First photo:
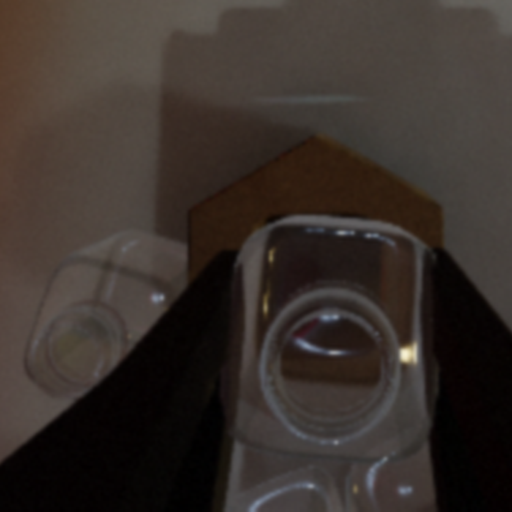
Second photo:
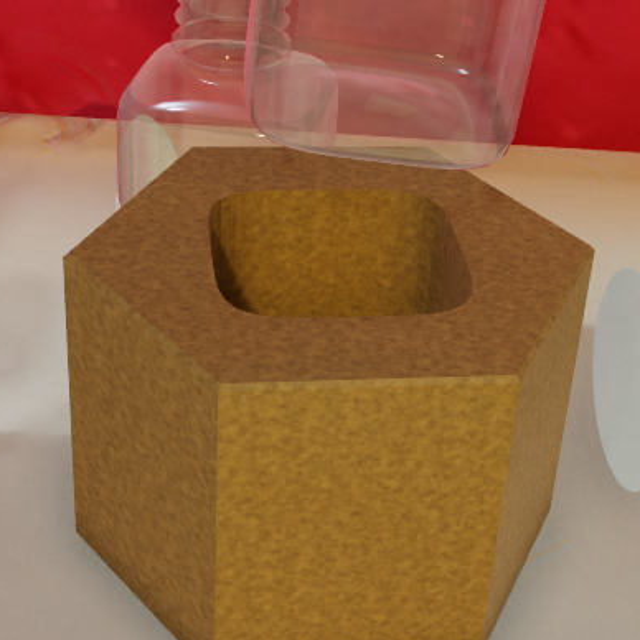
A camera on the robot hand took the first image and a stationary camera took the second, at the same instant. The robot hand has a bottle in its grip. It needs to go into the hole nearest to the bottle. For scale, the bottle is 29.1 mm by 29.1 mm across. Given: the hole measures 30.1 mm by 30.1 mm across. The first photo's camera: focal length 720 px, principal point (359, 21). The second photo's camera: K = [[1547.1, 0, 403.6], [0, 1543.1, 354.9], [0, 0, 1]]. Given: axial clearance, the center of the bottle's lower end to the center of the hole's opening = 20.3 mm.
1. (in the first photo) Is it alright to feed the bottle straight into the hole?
Not yet. Tilt the bottle's rear end 4.9° down in the image, pivoting on its leading end. Turn it 5.6° counterclockwise, as seen from its rear end. Shift the bottle 5.0 mm left and 2.1 mm down in the image. Then guide it straight in.
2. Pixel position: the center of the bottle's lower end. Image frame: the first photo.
(336, 296)
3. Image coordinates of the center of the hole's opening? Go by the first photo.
(315, 285)
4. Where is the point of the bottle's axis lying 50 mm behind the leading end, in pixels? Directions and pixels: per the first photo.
(331, 355)
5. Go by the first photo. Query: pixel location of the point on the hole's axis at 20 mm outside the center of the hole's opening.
(309, 308)
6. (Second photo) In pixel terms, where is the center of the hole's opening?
(337, 248)
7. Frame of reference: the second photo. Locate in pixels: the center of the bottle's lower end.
(372, 112)
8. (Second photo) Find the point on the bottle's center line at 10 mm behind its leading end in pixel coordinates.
(387, 27)
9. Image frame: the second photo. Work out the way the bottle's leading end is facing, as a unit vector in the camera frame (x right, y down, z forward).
[-0.17, 0.82, 0.55]
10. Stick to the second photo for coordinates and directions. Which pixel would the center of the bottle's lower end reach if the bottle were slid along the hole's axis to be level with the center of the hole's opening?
(360, 270)
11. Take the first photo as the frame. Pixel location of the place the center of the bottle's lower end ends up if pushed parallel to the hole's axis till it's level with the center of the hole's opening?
(339, 275)
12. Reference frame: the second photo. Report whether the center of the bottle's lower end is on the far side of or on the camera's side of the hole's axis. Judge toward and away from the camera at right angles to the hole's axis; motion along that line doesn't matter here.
Camera's side
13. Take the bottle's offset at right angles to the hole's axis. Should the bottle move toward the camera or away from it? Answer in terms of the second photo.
away
